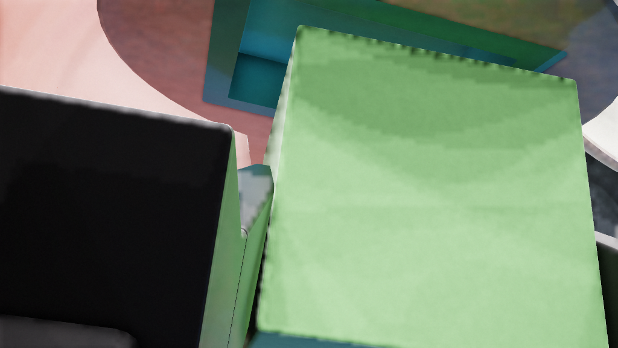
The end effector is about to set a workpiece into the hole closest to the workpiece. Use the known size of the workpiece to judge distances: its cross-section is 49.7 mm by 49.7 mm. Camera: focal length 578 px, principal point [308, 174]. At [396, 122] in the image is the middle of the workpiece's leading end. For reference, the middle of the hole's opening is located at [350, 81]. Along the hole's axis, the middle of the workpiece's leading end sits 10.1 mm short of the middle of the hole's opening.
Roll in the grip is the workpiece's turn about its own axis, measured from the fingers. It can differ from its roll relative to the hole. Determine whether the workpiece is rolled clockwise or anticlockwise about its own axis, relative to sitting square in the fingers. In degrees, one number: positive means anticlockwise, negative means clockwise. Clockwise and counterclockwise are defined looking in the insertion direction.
0
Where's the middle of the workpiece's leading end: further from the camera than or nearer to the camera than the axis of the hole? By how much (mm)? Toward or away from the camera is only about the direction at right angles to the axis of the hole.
4.3 mm nearer
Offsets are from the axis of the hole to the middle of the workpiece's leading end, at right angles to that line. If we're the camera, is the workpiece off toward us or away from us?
toward us
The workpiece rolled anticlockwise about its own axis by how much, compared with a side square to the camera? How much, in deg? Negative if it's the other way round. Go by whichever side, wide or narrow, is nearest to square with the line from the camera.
-17
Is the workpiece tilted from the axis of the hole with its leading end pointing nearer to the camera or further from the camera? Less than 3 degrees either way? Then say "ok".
Further
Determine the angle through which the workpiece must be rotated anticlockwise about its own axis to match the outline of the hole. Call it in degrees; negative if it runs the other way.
-3
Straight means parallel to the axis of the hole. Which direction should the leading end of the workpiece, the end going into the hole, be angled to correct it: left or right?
right
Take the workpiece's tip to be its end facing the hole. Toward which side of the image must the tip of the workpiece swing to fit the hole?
Right
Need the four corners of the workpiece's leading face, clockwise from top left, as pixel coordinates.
[298, 21], [578, 78], [459, 188], [263, 155]
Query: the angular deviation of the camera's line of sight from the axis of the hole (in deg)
64
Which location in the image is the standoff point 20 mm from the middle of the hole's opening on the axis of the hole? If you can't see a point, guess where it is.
[338, 167]
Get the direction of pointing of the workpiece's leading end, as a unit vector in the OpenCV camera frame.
[0.10, -0.90, 0.43]
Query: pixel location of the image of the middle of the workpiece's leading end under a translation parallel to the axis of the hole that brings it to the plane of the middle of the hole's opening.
[401, 78]
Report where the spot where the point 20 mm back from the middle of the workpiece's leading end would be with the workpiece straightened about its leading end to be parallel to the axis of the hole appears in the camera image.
[385, 216]
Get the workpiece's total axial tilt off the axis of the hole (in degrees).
10
